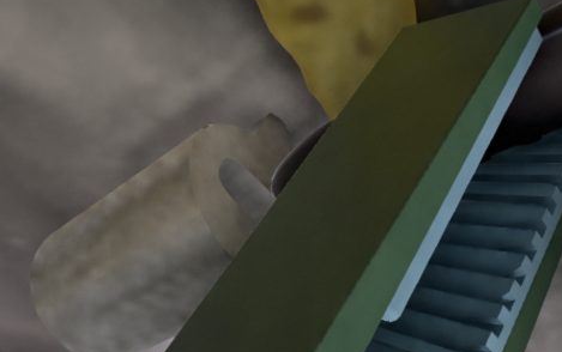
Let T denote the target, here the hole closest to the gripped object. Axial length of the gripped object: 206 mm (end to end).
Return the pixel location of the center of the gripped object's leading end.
(280, 197)
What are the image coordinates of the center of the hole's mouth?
(257, 200)
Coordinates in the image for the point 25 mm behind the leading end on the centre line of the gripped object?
(381, 151)
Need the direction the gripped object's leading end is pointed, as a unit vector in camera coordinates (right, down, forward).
[-0.79, 0.32, 0.52]
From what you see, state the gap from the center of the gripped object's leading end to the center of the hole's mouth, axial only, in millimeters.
2.4
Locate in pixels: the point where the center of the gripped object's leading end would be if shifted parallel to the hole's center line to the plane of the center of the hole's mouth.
(272, 202)
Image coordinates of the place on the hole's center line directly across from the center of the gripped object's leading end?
(266, 195)
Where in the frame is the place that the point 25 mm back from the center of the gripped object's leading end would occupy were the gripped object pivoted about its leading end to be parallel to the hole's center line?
(381, 140)
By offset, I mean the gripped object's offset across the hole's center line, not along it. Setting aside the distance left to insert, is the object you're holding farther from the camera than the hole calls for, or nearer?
Farther
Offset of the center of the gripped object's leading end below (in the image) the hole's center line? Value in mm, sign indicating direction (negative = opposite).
1.8
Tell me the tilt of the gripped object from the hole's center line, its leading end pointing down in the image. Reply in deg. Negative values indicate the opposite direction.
-4
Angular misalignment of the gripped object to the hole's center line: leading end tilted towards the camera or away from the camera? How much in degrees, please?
5° away
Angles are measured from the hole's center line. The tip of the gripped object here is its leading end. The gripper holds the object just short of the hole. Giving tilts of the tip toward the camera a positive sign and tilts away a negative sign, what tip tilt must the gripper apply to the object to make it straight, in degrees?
+5°
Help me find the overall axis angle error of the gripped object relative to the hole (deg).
7
